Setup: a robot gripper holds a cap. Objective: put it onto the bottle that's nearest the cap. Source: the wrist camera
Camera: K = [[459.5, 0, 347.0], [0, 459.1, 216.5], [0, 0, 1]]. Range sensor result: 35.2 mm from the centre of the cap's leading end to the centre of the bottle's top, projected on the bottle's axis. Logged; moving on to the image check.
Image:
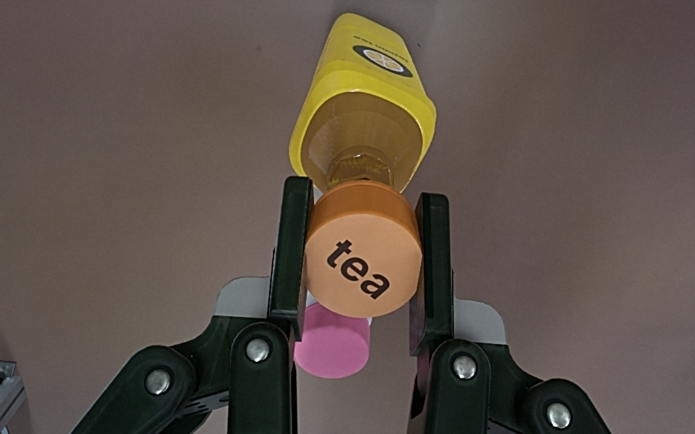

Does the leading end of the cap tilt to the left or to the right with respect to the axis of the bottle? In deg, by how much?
1 degree right
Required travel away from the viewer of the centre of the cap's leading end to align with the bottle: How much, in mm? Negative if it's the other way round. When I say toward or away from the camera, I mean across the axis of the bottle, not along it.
13.0
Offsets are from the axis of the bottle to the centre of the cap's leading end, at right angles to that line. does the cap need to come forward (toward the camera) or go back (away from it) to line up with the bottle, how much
back, 13.0 mm
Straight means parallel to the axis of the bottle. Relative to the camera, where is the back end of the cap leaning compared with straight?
Toward the camera
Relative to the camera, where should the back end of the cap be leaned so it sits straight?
Away from the camera
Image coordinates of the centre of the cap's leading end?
[362, 229]
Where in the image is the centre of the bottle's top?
[361, 205]
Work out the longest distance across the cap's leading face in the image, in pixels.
110
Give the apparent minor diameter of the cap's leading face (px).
96
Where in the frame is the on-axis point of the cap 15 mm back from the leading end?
[362, 256]
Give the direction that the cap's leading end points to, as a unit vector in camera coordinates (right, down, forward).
[0.04, -0.45, 0.89]
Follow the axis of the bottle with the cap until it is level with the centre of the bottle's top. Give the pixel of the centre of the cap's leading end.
[361, 173]
